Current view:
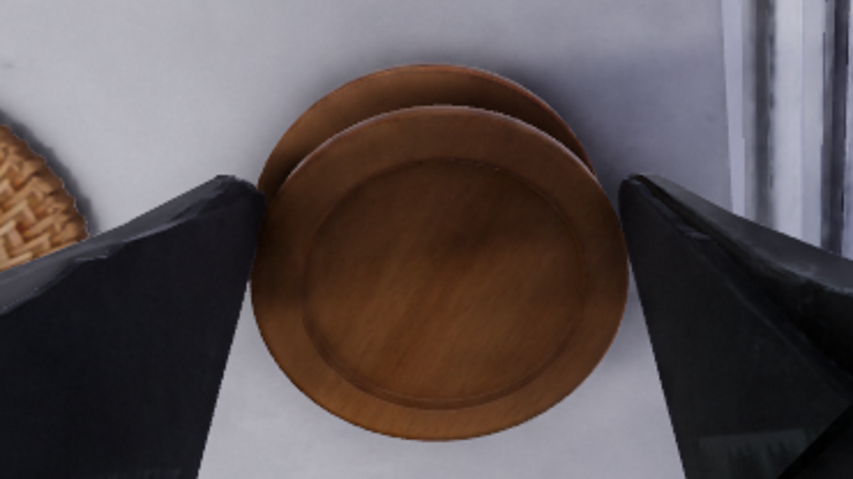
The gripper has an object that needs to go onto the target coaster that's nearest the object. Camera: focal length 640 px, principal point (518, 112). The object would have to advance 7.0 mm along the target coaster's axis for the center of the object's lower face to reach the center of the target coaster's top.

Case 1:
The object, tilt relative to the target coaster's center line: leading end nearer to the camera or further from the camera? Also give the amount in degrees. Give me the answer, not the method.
2 degrees nearer
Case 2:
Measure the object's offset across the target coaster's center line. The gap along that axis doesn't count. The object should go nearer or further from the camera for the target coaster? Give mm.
Nearer, 6 mm.
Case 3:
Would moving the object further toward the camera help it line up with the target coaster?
Yes
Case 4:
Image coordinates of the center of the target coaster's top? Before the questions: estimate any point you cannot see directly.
(432, 240)
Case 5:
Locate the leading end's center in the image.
(445, 276)
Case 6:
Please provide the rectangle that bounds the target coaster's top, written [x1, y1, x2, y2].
[249, 68, 602, 386]
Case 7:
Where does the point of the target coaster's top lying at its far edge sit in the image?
(425, 389)
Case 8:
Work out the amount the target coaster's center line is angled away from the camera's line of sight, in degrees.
27
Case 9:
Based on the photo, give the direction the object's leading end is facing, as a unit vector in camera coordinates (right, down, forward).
[-0.10, -0.31, 0.95]
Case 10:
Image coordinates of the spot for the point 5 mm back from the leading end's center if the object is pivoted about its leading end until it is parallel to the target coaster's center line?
(445, 286)
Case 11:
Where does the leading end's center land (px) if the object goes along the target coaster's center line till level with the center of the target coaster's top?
(446, 262)
